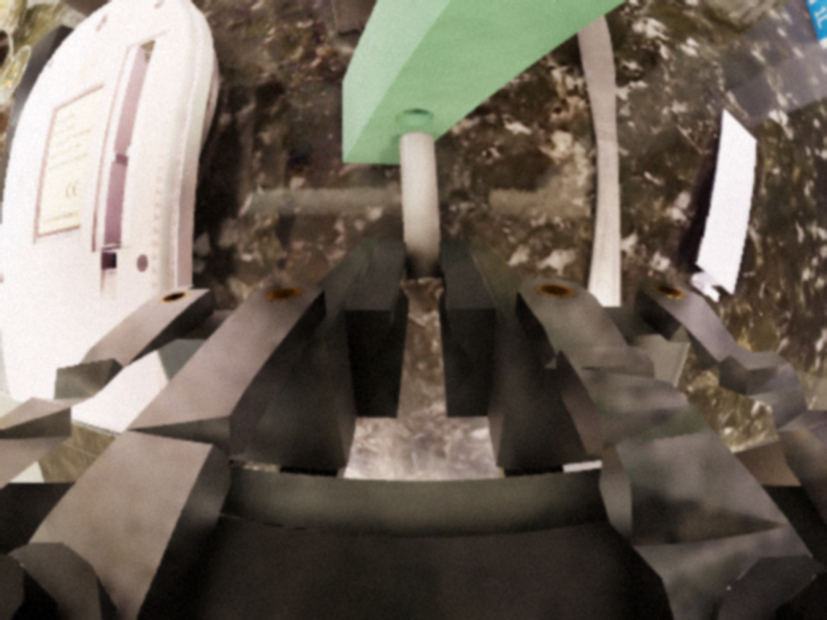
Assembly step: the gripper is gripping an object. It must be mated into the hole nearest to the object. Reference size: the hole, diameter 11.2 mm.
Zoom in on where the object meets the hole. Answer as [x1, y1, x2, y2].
[320, 40, 510, 230]
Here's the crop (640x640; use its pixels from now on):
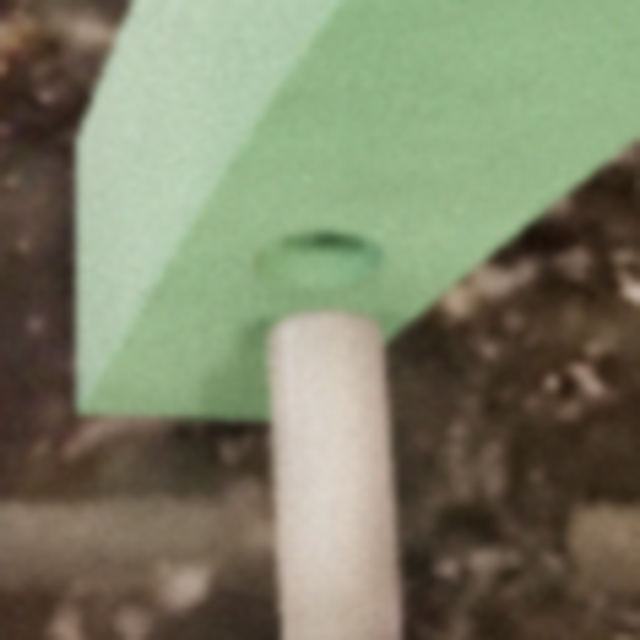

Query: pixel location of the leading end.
(324,327)

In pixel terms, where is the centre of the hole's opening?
(318,261)

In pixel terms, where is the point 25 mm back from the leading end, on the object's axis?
(339,594)

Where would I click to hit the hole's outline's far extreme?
(320,287)

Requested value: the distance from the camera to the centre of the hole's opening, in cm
11.1 cm

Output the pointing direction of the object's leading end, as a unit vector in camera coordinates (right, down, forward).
[-0.05, -1.00, -0.07]

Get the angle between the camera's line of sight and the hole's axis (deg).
64°

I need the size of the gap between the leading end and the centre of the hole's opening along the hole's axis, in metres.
0.0032 m

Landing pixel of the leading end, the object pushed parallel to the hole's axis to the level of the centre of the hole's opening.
(322,295)

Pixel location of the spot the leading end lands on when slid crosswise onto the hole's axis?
(320,294)

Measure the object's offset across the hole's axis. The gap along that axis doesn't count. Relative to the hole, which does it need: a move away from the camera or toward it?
toward

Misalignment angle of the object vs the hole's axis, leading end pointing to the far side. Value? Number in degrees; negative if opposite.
0

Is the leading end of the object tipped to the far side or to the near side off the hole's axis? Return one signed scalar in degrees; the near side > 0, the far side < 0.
0

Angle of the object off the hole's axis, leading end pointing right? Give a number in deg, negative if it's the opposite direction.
0
